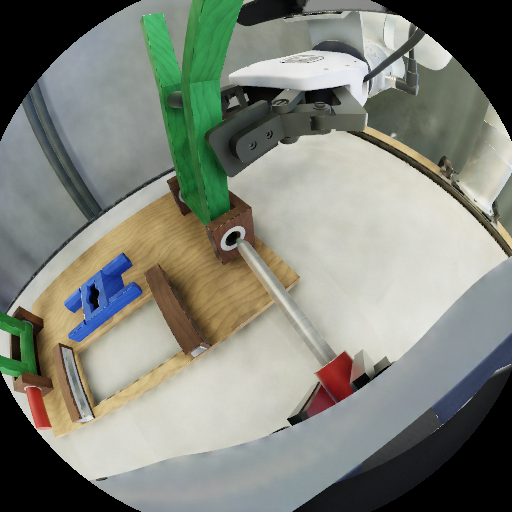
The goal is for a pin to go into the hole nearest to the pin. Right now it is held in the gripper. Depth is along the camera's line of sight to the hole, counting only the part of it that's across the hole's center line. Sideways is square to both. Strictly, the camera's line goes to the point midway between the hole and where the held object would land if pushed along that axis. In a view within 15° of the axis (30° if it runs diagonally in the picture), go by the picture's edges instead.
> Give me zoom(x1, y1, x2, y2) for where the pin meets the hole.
zoom(200, 190, 300, 290)
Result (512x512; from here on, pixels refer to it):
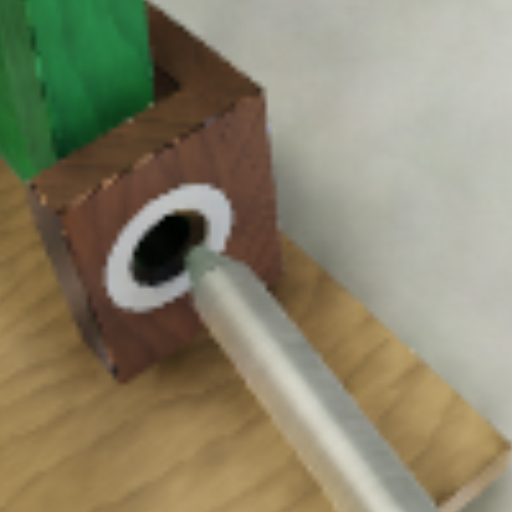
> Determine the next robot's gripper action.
Tilt the pin's rear end 6° up in the image and 9° away from the camera, pivoting on its leading end. Move the pin 2 mm down in the image and 2 mm towards the camera. Then push it straight in.
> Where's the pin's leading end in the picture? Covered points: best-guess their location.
[197, 254]
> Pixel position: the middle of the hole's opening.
[169, 248]
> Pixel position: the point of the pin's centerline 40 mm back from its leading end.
[353, 464]
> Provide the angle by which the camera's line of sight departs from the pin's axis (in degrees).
47°
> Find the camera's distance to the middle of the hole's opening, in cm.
13.6 cm
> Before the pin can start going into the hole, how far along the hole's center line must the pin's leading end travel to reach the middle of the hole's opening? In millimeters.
3 mm
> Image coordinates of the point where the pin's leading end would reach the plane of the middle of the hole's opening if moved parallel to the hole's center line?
[185, 242]
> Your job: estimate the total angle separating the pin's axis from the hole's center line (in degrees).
11°
